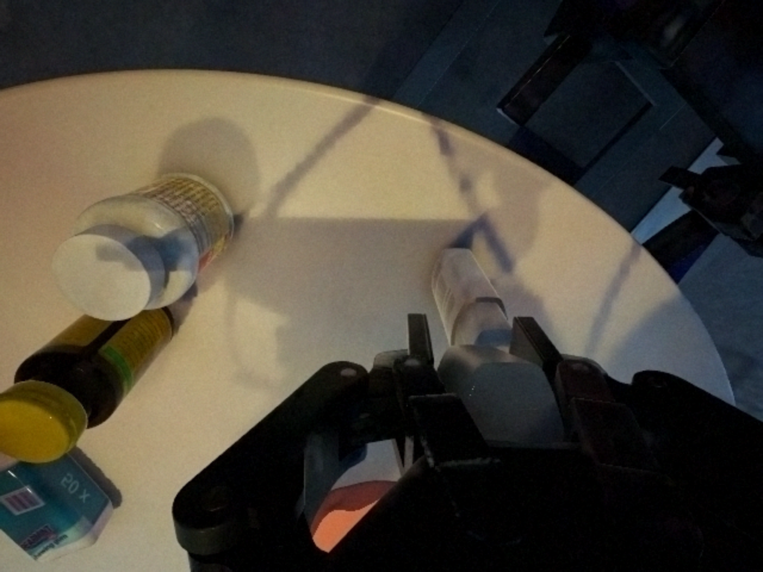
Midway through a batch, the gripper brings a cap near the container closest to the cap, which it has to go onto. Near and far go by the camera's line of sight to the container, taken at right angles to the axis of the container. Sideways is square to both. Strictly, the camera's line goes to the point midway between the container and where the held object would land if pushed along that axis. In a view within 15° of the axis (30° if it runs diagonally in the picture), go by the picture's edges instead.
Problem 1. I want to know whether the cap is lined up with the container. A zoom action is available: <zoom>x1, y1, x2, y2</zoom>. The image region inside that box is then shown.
<zoom>270, 212, 630, 572</zoom>
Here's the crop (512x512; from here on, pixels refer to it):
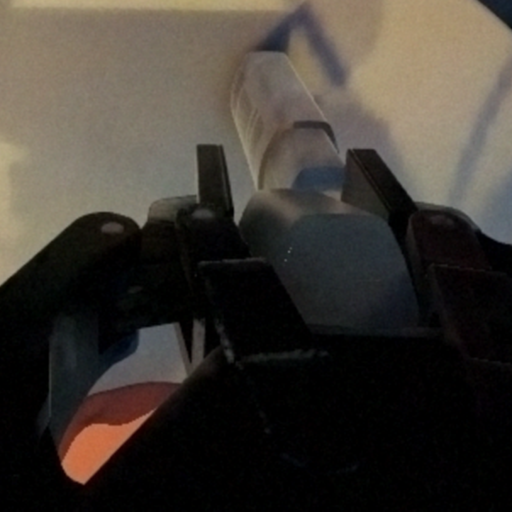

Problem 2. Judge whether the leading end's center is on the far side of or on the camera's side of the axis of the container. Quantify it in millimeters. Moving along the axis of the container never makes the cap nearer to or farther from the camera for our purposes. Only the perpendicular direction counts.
camera's side, 19.3 mm

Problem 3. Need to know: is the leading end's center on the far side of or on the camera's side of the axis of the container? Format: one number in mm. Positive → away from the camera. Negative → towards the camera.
-19.3

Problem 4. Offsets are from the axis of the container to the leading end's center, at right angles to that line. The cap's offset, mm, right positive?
-13.8 mm

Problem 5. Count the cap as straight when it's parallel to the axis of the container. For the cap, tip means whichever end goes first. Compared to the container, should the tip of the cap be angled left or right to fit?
Right.

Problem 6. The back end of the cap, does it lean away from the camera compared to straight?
No

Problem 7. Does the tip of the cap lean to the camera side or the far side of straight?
It leans to the far side, by 25.6°.
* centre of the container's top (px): (317, 221)
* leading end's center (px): (285, 281)
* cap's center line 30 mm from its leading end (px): (320, 319)
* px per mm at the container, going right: 3.2
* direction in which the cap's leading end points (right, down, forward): [-0.02, 0.04, 1.00]
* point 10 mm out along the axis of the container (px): (325, 241)
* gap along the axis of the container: 42.1 mm
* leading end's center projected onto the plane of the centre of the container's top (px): (257, 187)
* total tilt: 27.2°
